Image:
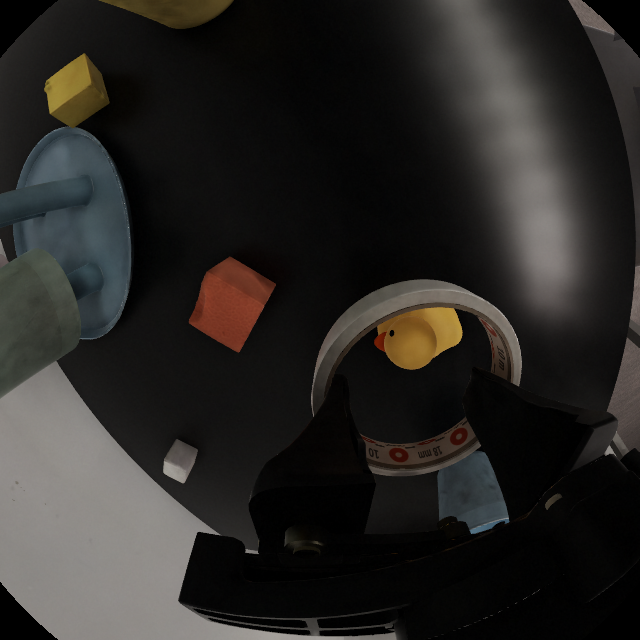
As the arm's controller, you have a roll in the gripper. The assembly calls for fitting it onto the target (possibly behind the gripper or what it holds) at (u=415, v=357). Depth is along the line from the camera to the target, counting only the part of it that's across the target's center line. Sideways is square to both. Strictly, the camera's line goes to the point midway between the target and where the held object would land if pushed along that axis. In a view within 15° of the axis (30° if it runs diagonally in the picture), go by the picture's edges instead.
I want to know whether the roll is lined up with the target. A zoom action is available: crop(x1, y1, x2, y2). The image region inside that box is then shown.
crop(280, 220, 580, 520)
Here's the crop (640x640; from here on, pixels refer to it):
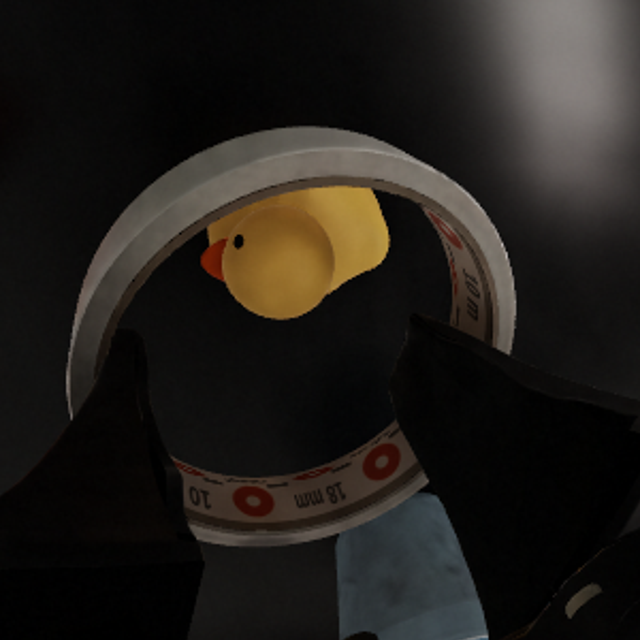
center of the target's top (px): x=289, y=293
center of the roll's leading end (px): x=288, y=340
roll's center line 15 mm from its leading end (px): x=307, y=380
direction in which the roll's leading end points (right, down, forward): [0.06, -0.32, 0.95]
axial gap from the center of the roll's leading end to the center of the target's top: 16.9 mm
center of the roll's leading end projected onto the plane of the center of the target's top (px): x=275, y=295
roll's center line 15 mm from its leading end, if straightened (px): x=303, y=388
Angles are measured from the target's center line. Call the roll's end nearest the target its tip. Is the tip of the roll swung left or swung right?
It's swung left.
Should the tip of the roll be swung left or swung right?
It should be swung right.
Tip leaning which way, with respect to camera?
Away from the camera.
